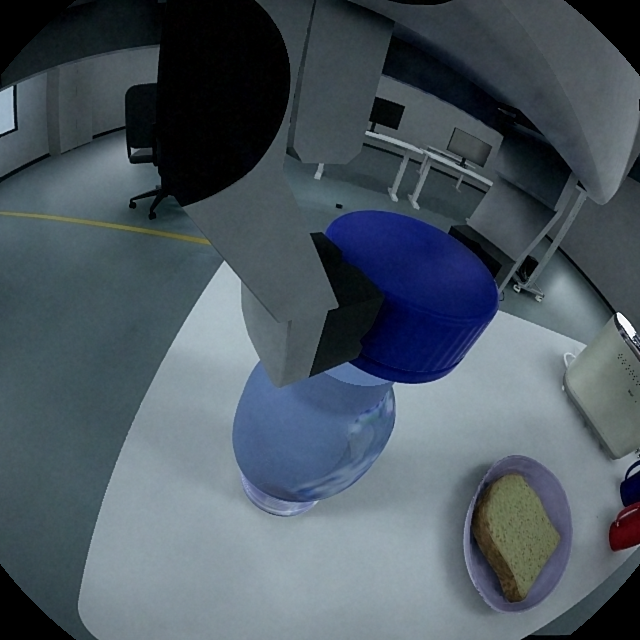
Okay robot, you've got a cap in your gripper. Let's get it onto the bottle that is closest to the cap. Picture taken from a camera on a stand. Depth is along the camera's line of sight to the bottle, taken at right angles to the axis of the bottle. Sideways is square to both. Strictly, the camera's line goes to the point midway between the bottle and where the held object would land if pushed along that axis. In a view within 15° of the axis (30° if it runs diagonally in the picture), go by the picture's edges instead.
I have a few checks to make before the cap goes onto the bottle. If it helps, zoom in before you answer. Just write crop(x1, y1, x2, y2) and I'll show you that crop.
crop(180, 220, 520, 560)
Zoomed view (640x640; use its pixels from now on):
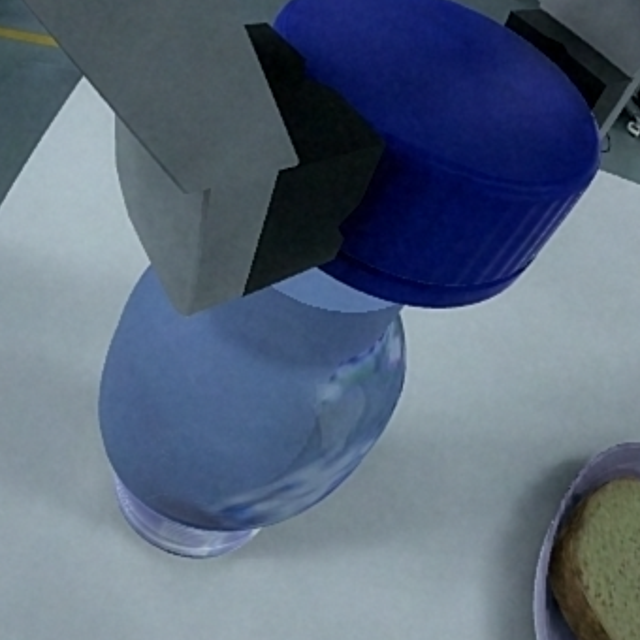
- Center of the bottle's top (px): (329, 219)
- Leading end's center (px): (398, 174)
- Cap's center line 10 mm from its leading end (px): (426, 114)
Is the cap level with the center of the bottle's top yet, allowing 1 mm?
No
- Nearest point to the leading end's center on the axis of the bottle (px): (366, 141)
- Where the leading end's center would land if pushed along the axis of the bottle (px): (354, 251)
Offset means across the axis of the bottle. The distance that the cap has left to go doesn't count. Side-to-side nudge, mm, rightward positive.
-6 mm
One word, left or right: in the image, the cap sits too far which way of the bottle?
right
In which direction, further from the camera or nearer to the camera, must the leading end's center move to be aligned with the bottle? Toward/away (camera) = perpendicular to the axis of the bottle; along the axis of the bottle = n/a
Further
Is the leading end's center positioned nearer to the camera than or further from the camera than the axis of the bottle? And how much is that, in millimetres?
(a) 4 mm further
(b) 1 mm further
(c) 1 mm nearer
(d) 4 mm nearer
d
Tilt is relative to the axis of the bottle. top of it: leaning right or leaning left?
left
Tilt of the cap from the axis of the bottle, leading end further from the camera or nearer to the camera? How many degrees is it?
3 deg further
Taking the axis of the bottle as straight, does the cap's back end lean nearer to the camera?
Yes
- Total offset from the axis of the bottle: 7 mm
